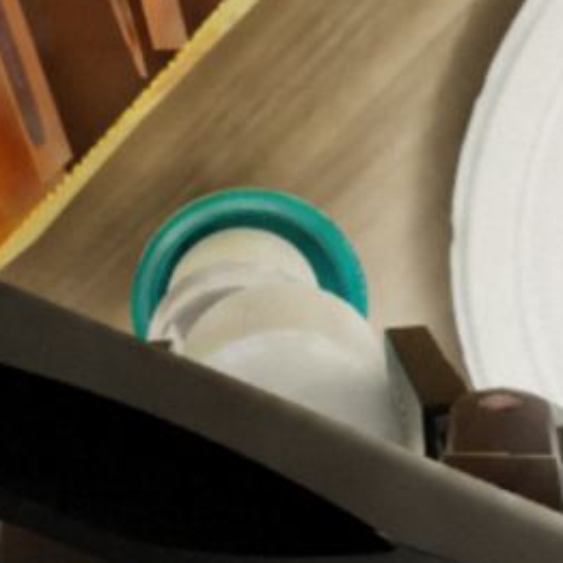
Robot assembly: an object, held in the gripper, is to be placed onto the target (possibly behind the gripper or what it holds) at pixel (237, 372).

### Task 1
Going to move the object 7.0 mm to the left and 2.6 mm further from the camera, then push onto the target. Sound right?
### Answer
Not yet. Swing the object's back end 7.3 degrees nearer to the camera, pivoting on its leading end. Then make that move, and push it straight on.

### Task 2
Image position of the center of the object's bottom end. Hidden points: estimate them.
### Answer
[281, 378]

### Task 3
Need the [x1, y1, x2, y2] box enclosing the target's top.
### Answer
[149, 286, 327, 456]

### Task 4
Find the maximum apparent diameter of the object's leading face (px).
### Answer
208 px

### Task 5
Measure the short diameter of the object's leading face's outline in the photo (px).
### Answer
188 px

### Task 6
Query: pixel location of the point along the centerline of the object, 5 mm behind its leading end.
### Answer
[281, 393]

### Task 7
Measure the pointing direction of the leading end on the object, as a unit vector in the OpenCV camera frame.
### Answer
[-0.04, -0.32, 0.95]

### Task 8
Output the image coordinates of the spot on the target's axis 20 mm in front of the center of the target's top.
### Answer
[232, 417]

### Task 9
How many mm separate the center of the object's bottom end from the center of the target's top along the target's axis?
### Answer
9.4 mm

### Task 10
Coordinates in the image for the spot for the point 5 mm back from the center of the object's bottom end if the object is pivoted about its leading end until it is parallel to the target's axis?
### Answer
[281, 389]

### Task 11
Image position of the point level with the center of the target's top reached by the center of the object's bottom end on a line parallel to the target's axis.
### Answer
[280, 360]
